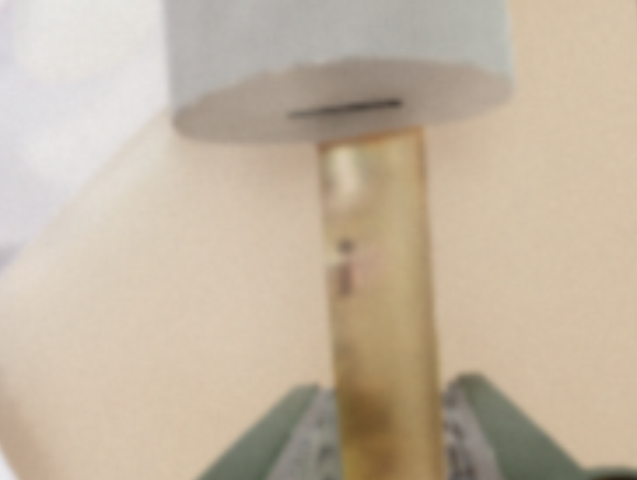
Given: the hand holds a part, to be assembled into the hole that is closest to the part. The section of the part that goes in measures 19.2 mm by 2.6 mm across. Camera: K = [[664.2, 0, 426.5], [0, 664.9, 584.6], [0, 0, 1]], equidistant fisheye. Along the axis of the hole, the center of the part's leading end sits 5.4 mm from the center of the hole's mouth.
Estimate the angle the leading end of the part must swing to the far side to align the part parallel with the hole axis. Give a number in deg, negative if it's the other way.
0
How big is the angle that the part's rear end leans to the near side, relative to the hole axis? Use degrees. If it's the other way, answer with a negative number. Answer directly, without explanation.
0
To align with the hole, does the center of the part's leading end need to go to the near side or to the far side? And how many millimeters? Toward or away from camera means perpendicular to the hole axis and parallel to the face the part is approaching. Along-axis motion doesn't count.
Can't tell exactly from this view: somewhere between 6 mm to the near side and 6 mm to the far side. A closer look or another angle would help.
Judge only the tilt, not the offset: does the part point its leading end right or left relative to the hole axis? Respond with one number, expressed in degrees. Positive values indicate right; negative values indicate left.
1
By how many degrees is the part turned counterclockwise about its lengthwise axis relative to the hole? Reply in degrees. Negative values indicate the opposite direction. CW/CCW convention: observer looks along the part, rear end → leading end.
14
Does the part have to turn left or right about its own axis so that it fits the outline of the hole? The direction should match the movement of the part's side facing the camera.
Right
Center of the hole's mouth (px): (344, 108)
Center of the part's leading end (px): (370, 131)
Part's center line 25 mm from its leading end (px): (380, 267)
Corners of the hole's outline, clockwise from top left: (285, 114), (401, 100), (401, 105), (288, 118)
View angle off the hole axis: 76°
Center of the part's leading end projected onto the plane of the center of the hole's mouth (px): (368, 103)
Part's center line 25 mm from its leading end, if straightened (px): (383, 267)
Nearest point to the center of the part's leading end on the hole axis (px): (346, 136)
